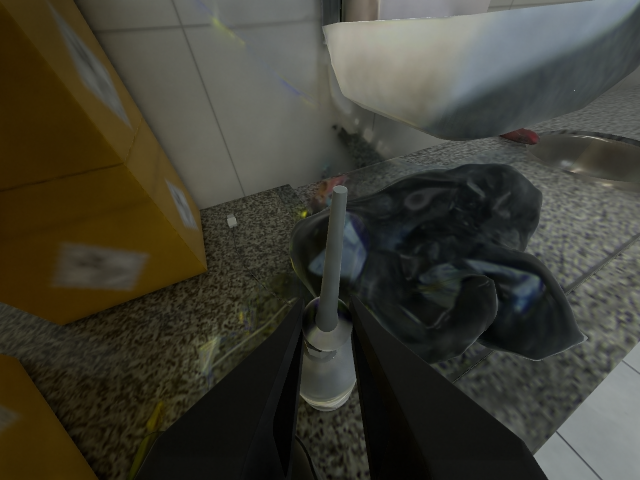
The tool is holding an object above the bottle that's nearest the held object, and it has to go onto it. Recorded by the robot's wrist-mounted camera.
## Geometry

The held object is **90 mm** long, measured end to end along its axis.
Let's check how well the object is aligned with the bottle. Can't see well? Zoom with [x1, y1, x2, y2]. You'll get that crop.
[240, 200, 410, 370]
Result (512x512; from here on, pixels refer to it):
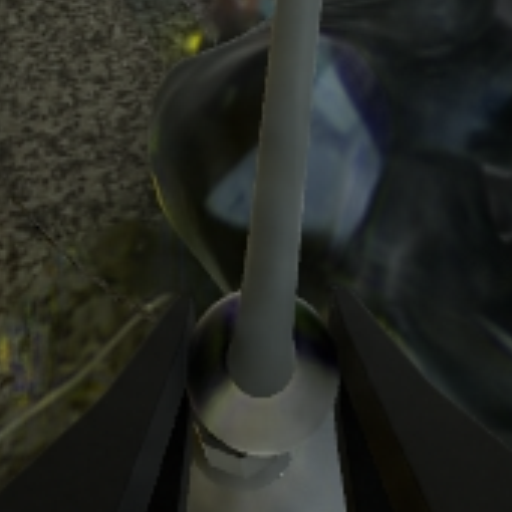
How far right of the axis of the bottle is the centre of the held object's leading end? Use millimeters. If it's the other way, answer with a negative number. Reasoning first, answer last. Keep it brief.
Lower end at (263, 379), bottle at (239, 403)
Gap along the axis ≈ 11.5 mm
Pushed straight on, it lands at (264, 401)
Its miss has a component of 25.3 px right
Scale that way ≈ 5.01 px/mm
Offset = 25.3 / 5.01 = 5.0 mm
Answer: 5.0
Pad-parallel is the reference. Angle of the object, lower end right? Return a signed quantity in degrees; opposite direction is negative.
1
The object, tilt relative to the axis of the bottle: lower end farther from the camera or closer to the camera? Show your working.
If it were straight, the object would be seen about 20° from end-on
It's seen about 7° from end-on
Its top leans 20 - 7 = 13° closer to the camera, so its lower end points farther from the camera
Answer: farther
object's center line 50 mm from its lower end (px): (259, 326)
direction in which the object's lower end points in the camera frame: [0.04, 0.49, 0.87]
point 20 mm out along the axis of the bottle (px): (233, 364)
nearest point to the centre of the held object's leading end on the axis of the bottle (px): (236, 382)
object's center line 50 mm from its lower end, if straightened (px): (255, 231)
